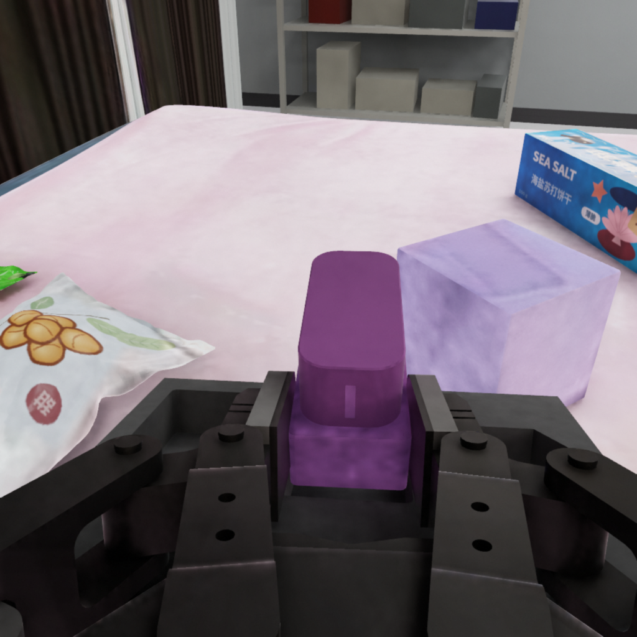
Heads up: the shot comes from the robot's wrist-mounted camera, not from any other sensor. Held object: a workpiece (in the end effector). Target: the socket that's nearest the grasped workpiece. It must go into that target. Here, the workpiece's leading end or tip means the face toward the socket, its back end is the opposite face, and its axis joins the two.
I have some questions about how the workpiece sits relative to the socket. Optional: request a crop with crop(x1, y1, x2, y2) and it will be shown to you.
crop(120, 220, 500, 600)
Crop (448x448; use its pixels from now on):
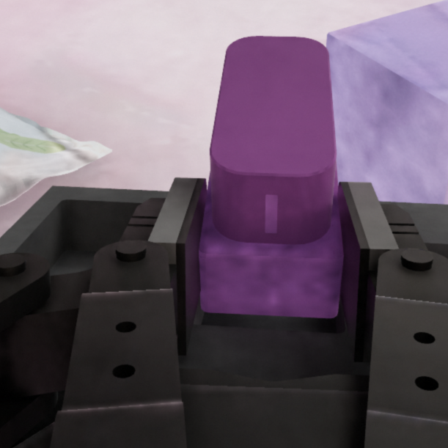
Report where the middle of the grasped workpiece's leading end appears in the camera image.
(272, 217)
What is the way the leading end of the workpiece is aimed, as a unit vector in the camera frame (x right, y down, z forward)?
[0.01, 0.83, 0.56]
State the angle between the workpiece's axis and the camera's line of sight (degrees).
48 degrees
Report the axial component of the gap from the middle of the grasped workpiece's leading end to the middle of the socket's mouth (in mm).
10.9 mm
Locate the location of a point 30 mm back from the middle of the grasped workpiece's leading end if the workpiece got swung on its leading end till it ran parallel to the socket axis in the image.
(275, 102)
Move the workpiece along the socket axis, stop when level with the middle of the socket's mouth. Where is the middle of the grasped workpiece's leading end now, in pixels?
(271, 257)
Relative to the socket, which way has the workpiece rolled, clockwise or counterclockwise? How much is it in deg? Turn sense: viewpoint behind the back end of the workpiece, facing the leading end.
Counterclockwise, 1 degree
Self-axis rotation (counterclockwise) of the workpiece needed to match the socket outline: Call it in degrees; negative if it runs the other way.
-1
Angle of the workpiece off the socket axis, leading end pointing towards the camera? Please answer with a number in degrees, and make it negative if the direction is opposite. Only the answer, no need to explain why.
-20
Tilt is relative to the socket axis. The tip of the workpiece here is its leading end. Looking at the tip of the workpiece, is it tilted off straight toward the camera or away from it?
Away
